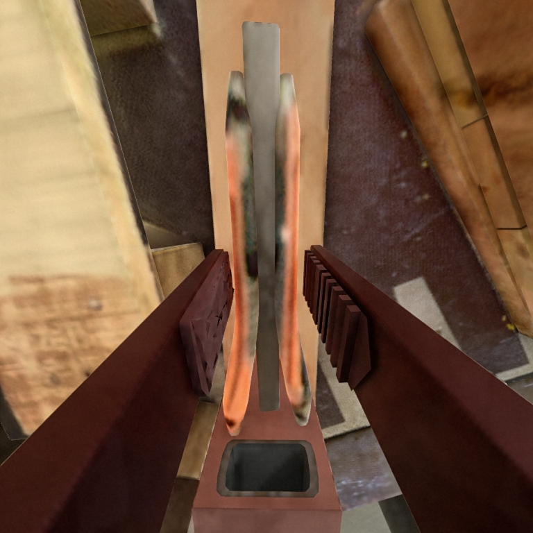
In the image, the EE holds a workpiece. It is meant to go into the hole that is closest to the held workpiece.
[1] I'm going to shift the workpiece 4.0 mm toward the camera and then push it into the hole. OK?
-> Not yet. Tilt the workpiece's back end 4.9° away from the camera, pivoting on its leading end. Roll it 7.1° clockwise, as seen from its back end. Then make that move, and push it straight in.
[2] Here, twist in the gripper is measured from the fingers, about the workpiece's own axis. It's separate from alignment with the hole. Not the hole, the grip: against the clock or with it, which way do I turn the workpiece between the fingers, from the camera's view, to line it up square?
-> with
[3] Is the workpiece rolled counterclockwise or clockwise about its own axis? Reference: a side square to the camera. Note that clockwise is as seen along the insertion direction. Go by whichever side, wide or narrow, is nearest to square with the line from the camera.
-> counterclockwise
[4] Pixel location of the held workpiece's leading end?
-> (267, 410)
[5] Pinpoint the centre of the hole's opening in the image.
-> (268, 465)
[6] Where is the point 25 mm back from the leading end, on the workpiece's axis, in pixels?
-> (267, 369)
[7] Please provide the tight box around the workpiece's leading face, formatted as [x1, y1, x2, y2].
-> [227, 388, 311, 436]
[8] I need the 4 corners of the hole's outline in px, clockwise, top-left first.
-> (231, 443), (305, 443), (313, 492), (223, 490)
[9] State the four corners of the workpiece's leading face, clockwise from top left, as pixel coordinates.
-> (230, 397), (299, 388), (311, 425), (227, 436)
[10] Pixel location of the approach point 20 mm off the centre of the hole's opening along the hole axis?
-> (267, 433)
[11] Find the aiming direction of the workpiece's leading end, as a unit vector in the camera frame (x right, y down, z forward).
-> [0.02, 0.96, 0.29]
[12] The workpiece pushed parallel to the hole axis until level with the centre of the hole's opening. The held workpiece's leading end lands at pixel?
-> (268, 455)
